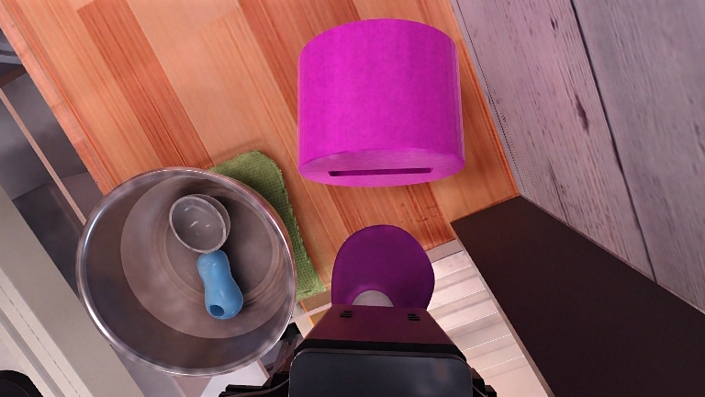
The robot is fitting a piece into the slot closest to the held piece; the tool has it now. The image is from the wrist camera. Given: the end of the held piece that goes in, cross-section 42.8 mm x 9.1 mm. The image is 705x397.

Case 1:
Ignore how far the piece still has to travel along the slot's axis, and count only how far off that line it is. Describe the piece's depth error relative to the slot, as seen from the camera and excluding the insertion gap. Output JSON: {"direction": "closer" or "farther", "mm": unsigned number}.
{"direction": "farther", "mm": 5}
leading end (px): (382, 224)
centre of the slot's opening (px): (380, 172)
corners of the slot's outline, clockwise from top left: (327, 171), (434, 167), (431, 172), (330, 176)
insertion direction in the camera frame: [-0.02, -0.99, 0.15]
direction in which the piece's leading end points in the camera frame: [0.01, -0.99, 0.14]
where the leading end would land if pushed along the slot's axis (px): (380, 174)
